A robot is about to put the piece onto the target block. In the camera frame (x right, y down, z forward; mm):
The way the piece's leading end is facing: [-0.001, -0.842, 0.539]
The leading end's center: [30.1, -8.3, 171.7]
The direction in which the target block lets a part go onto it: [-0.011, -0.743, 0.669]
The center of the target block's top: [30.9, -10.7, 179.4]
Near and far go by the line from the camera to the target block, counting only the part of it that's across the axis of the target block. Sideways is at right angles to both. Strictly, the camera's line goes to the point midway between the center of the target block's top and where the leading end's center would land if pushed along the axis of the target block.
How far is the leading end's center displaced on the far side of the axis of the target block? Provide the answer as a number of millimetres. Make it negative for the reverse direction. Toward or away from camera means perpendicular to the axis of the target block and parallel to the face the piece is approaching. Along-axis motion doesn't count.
-4.2
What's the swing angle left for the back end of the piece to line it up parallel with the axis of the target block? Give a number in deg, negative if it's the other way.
-3
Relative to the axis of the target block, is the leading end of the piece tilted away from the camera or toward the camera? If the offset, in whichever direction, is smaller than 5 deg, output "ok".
toward
